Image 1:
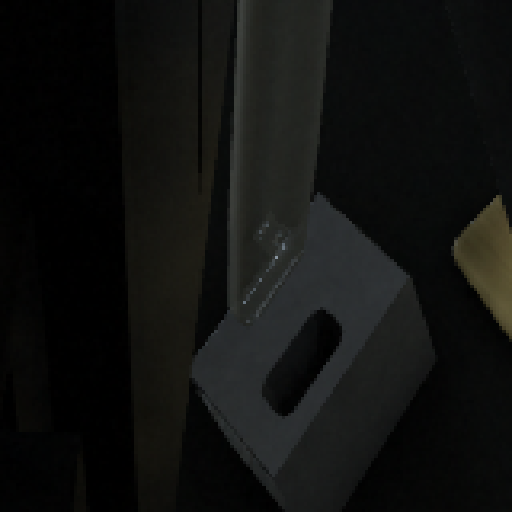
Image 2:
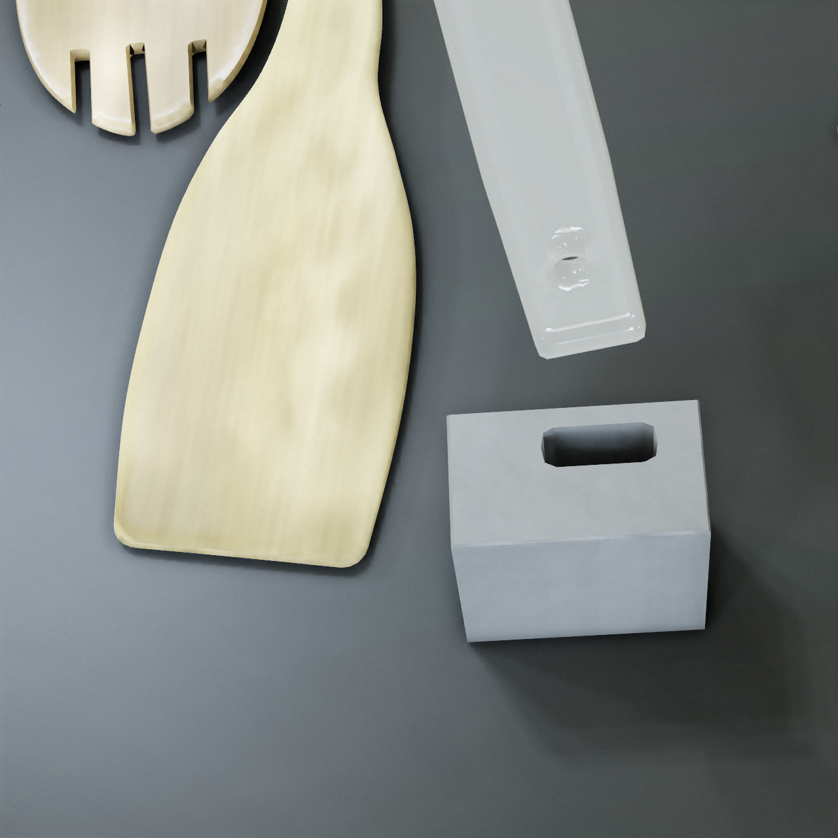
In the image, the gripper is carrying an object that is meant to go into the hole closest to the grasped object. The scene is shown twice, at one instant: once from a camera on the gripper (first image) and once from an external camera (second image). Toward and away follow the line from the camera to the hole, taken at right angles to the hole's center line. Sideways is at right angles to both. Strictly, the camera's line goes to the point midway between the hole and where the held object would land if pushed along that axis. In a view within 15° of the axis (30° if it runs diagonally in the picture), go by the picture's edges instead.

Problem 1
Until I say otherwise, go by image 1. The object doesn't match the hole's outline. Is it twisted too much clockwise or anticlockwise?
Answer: anticlockwise
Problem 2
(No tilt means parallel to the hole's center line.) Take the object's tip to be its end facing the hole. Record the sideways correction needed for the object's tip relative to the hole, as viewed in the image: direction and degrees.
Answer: Right, 11.6°
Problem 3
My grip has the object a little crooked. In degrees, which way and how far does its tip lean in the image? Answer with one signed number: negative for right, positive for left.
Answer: 11.6°
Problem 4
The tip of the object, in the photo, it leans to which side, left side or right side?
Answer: left
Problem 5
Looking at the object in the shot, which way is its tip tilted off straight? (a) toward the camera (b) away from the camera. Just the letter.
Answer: b
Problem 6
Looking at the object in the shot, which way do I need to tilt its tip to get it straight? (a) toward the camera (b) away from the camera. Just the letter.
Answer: a
